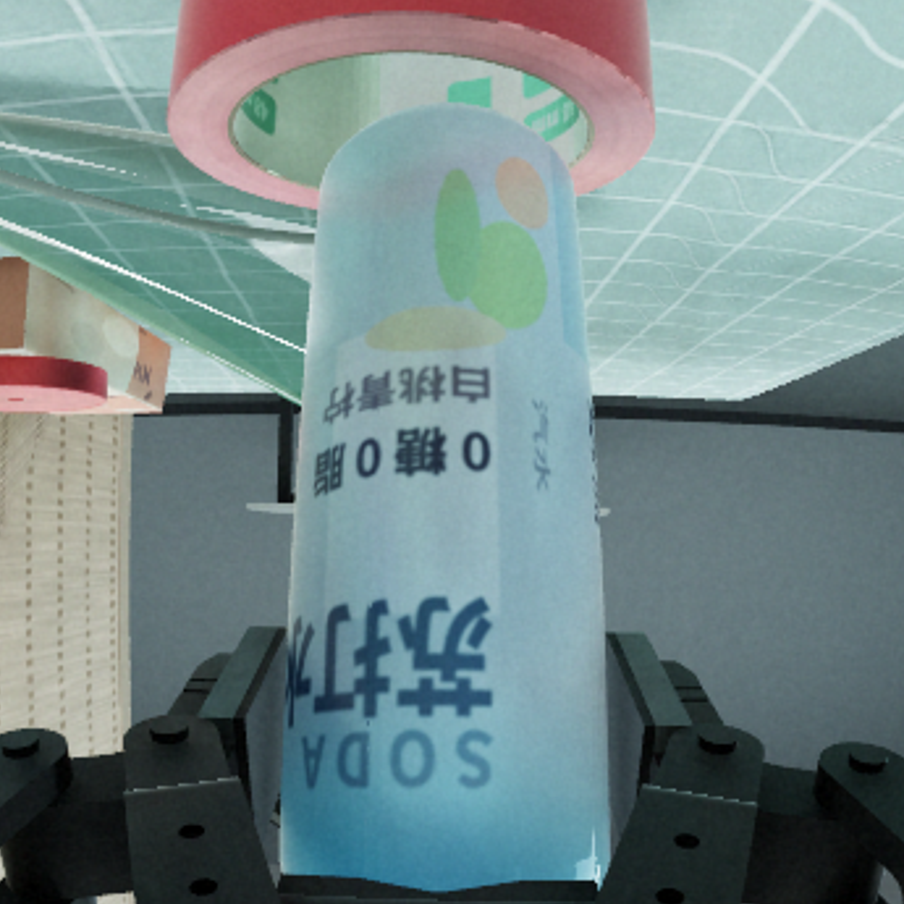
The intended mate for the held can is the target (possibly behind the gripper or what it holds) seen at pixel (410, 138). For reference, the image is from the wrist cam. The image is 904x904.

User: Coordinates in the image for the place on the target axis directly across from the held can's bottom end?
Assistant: [409, 171]
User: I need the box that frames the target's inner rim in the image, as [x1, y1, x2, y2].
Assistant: [233, 54, 588, 199]
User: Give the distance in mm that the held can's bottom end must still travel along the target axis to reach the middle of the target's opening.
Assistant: 7.7 mm
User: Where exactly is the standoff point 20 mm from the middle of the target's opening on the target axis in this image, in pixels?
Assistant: [408, 226]
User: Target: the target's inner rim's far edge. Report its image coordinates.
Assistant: [412, 200]
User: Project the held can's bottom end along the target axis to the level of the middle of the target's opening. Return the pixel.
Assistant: [447, 139]
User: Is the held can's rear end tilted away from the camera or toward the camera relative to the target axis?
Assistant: toward
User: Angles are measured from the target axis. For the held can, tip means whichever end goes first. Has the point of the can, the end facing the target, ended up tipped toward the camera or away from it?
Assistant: Away from it
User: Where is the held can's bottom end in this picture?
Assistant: [447, 172]
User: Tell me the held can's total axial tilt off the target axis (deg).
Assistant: 19
